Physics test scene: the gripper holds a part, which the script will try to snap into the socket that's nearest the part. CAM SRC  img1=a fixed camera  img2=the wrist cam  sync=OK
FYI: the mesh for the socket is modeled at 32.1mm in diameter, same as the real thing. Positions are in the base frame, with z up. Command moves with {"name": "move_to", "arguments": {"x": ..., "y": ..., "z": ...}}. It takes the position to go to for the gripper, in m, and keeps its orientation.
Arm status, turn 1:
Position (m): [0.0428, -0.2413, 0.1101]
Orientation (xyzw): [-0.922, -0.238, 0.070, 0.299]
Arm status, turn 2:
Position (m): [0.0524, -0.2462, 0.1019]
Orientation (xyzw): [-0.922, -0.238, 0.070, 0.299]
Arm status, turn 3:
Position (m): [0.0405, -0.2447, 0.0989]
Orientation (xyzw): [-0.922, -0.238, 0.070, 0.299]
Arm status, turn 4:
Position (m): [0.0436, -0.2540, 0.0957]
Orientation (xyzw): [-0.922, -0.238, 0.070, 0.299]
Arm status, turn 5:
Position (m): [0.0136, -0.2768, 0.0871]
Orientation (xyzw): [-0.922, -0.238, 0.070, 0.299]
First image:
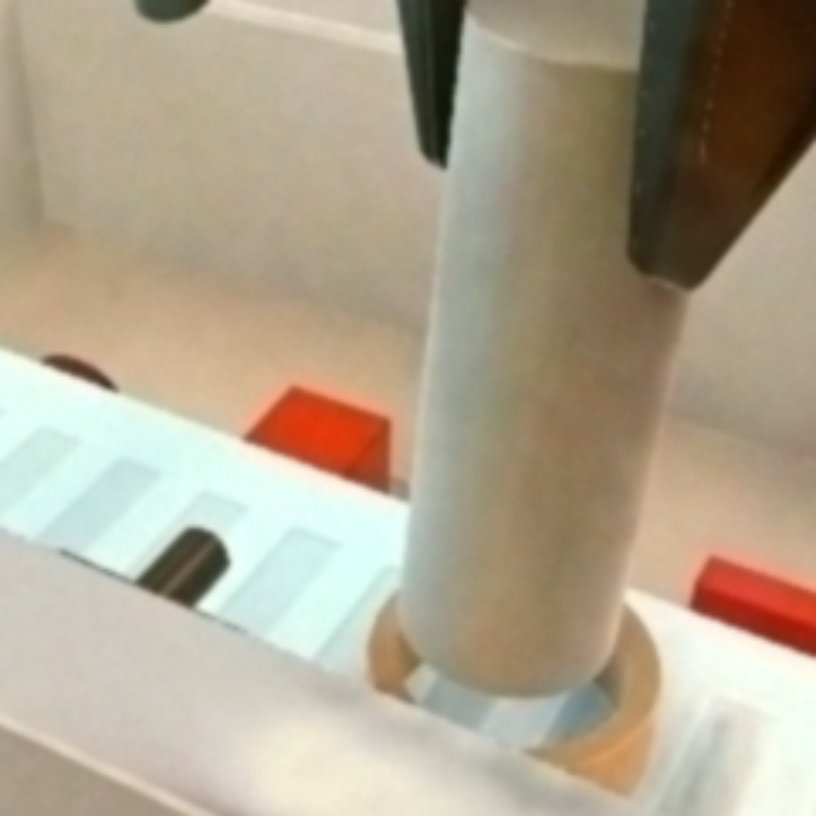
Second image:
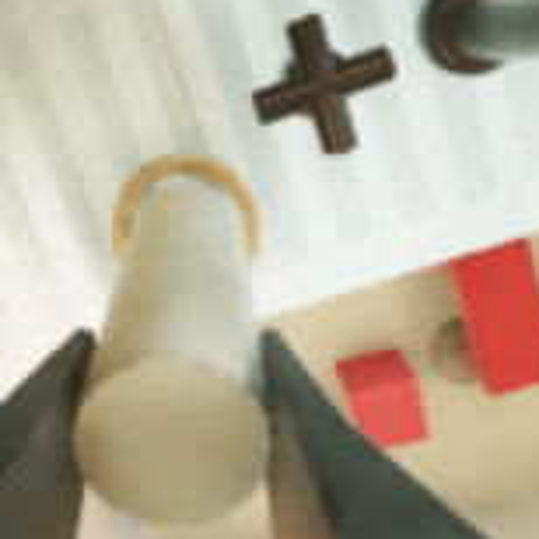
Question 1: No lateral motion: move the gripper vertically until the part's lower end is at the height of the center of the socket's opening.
{"name": "move_to", "arguments": {"x": 0.0136, "y": -0.2768, "z": 0.0797}}
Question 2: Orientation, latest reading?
[-0.922, -0.238, 0.070, 0.299]
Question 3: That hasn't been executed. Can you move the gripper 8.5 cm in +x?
{"name": "move_to", "arguments": {"x": 0.0986, "y": -0.2768, "z": 0.0871}}
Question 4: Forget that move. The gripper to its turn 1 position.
{"name": "move_to", "arguments": {"x": 0.0428, "y": -0.2413, "z": 0.1101}}
